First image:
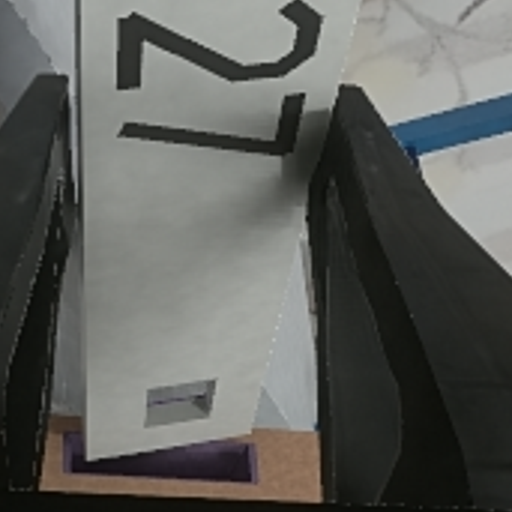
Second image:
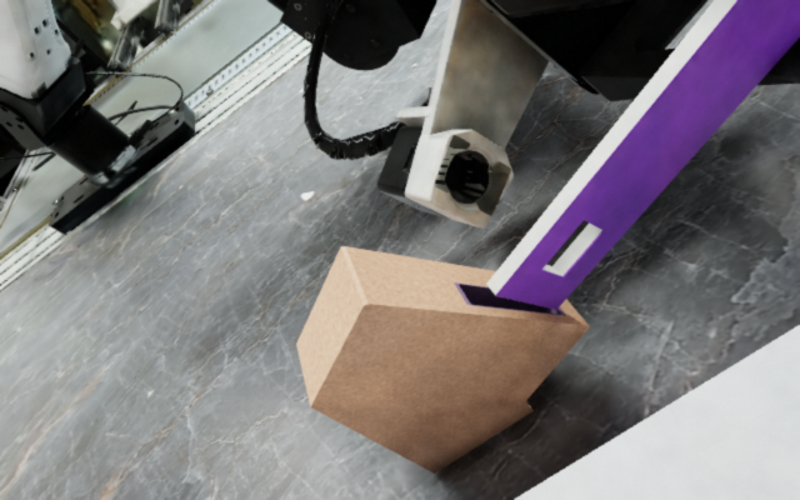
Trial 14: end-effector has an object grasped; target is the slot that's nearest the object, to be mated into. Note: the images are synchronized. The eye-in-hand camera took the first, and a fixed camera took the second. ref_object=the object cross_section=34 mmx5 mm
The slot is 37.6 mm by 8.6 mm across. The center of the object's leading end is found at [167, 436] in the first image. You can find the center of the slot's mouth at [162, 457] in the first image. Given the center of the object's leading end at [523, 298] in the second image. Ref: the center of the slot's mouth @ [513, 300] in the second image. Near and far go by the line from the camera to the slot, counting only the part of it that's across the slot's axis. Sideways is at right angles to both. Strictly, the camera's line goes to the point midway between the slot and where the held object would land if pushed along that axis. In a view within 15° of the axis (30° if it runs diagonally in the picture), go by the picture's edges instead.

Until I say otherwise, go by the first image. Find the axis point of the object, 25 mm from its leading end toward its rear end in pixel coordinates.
[173, 380]
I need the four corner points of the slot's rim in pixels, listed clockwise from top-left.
[71, 432], [248, 443], [252, 482], [70, 472]
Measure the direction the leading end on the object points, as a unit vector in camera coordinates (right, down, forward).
[-0.08, 0.62, 0.78]
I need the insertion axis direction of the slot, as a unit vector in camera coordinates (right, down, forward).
[-0.25, 0.65, 0.72]
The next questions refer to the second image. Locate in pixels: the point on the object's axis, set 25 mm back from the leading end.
[580, 231]
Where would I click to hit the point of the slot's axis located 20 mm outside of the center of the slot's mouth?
[550, 248]
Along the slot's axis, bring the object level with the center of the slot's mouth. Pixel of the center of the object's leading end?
[517, 307]
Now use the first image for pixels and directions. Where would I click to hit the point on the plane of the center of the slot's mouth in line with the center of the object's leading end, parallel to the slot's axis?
[163, 444]
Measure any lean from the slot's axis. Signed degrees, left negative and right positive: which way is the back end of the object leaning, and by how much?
-8°
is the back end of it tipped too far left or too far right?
left
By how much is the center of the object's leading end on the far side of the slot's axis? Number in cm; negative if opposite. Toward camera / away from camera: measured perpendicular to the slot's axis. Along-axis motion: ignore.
+0.3
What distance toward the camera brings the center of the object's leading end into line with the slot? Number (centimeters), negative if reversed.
+0.3
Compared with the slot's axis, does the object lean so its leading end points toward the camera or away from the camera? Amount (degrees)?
away, 7°
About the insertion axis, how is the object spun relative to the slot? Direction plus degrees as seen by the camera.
CCW 9°
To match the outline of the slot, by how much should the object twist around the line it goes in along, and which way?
Clockwise, 9°.
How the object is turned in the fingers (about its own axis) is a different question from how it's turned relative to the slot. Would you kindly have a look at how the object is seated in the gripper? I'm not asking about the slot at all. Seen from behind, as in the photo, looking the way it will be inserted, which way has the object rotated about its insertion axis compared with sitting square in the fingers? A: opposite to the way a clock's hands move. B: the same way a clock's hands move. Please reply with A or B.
A
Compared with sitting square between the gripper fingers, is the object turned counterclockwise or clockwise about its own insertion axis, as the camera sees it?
Counterclockwise
